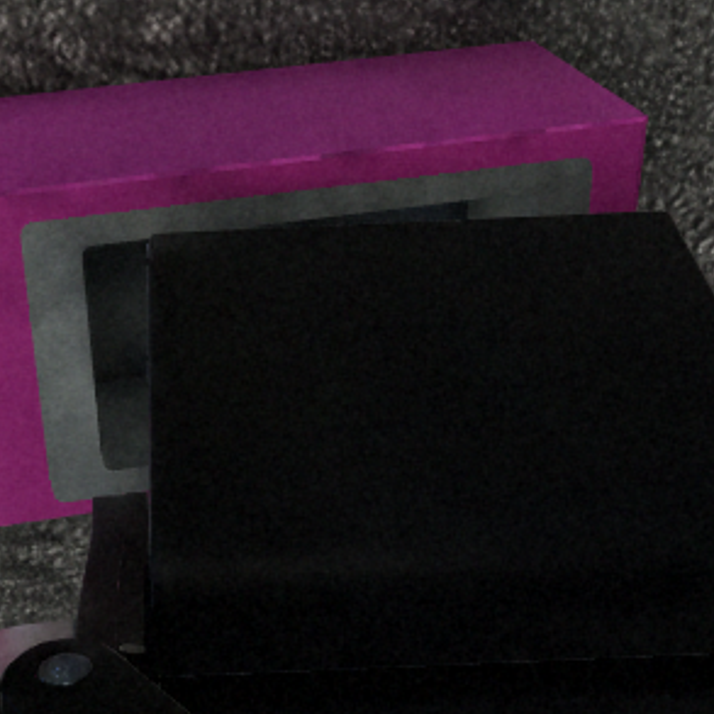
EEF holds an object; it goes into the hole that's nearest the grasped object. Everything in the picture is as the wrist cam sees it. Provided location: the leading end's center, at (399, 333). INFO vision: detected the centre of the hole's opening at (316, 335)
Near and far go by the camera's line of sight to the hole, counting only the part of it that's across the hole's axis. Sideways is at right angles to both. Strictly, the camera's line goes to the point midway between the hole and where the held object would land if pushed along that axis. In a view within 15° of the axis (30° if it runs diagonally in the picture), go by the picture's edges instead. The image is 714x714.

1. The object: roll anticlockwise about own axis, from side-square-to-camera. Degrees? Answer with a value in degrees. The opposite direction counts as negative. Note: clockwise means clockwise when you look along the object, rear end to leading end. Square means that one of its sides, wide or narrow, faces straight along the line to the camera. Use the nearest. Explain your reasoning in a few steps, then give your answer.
Across its leading end, its midline runs from (152, 344) to (646, 322)
Square to the camera, that would run from (163, 390) to (650, 273)
So it's rolled about 15° clockwise
Answer: -15
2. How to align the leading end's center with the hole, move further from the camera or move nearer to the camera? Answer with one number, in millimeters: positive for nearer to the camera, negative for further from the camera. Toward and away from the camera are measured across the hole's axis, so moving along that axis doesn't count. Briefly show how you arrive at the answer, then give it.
Leading end at (399, 333), hole at (316, 335)
Gap along the axis ≈ 19.0 mm
Pushed straight in, it lands at (360, 277)
Its miss has a component of 25.9 px nearer to the camera
Scale that way ≈ 5.42 px/mm
Offset = 25.9 / 5.42 = 4.8 mm
Answer: -4.8
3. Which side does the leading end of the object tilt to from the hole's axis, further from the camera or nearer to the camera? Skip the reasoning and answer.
nearer
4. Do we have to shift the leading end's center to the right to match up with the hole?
no
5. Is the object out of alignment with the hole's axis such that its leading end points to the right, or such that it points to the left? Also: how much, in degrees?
13° right
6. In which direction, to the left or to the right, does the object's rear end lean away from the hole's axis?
left
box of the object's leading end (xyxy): [145, 207, 674, 444]
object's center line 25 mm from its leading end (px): (430, 457)
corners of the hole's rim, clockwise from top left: (80, 247), (540, 190), (522, 412), (102, 472)
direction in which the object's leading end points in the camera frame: [-0.02, -0.62, 0.78]
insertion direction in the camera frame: [-0.17, -0.45, 0.88]
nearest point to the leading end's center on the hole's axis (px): (350, 395)
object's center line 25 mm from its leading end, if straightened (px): (462, 425)
